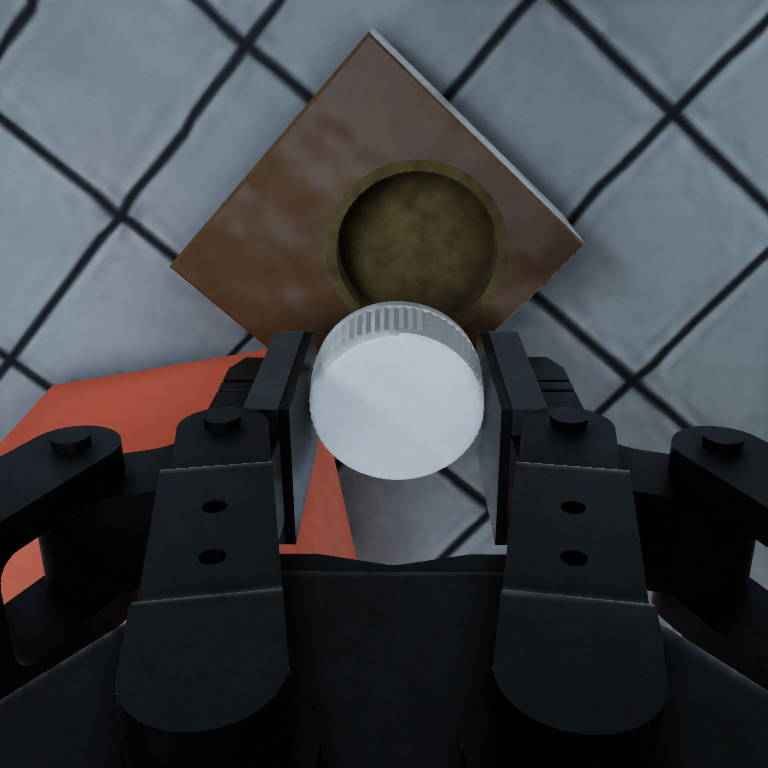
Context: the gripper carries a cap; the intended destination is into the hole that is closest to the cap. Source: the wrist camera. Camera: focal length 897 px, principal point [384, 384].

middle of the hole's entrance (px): [416, 252]
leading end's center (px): [397, 375]
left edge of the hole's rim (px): [336, 255]
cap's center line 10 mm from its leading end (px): [397, 404]
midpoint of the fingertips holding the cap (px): [396, 395]
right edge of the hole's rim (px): [497, 250]
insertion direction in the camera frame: [0.02, -0.40, 0.92]
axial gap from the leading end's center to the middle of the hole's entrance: 21.1 mm
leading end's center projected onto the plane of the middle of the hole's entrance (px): [397, 334]

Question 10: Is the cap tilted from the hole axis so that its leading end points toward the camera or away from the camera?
toward

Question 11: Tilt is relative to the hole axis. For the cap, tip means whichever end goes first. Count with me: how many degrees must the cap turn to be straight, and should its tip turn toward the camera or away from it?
6 degrees, away from the camera.

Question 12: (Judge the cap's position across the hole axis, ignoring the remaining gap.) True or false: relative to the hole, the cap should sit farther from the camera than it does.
False

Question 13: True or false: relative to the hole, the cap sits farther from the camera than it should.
True

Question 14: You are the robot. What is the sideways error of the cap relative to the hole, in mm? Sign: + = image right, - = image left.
-4.2 mm
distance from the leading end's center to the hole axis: 17.1 mm
